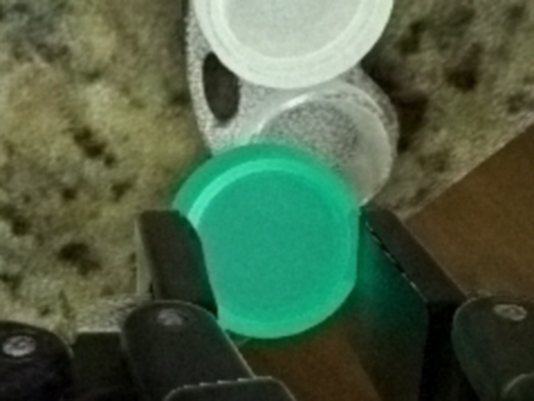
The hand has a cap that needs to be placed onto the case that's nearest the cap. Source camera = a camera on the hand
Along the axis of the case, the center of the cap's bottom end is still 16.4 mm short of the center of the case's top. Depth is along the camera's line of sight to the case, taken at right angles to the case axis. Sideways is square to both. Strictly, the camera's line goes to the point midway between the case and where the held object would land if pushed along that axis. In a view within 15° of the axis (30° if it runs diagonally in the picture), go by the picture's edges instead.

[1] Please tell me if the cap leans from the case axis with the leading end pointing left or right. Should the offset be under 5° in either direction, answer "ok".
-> Left

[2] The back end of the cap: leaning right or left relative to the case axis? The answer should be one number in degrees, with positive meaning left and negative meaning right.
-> -9.0

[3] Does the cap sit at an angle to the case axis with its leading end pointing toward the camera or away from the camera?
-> Away

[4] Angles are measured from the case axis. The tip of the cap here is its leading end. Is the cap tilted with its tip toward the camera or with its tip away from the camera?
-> It's tilted 22.4° with its tip away from the camera.

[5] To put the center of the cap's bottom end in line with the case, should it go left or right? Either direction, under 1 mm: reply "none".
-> Right

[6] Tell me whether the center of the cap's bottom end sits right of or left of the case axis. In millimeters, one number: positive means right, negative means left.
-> -14

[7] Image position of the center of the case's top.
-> (317, 162)

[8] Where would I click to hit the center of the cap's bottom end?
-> (259, 236)

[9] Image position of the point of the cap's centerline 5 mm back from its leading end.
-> (266, 242)

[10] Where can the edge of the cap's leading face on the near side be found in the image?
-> (219, 153)

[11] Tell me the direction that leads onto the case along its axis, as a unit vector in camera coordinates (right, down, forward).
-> [-0.02, -0.53, 0.85]

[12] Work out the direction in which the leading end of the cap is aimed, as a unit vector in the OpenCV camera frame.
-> [-0.01, -0.14, 0.99]

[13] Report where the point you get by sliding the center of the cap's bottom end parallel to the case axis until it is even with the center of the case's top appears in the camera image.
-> (242, 183)

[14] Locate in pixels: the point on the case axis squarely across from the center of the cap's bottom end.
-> (341, 214)

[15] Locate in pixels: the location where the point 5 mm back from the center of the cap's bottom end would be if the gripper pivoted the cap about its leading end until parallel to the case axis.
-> (265, 254)
